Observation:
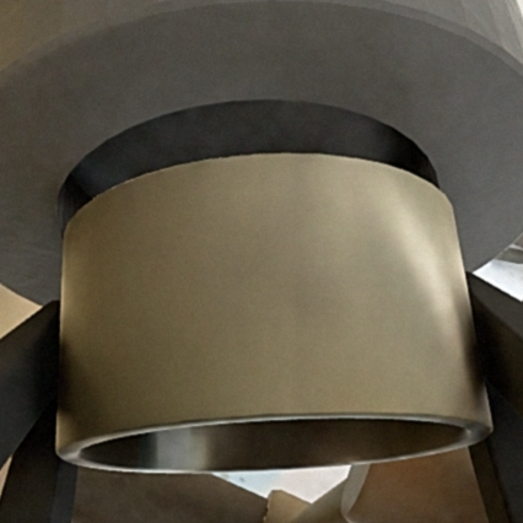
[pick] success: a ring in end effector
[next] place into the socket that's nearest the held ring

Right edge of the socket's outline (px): (437, 206)
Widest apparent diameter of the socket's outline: 383 px
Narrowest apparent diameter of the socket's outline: 202 px
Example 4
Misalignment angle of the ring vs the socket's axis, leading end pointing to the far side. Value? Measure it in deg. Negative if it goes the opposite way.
-9
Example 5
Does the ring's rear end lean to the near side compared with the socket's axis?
No
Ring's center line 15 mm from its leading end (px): (263, 341)
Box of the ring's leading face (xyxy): [64, 151, 452, 296]
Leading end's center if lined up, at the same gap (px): (249, 252)
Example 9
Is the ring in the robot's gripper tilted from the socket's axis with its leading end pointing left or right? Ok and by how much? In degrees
1° right
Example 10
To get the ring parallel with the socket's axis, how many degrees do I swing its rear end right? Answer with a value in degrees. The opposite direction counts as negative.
1
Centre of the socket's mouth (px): (246, 221)
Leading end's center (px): (256, 239)
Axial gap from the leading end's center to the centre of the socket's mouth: 5.4 mm
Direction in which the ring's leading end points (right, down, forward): [-0.04, -0.91, 0.42]
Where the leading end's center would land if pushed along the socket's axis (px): (254, 208)
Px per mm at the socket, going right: 6.5
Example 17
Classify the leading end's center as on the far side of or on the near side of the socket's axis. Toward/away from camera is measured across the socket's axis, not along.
Near side
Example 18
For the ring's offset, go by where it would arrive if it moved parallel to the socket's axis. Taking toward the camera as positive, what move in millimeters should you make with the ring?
-3.6 mm
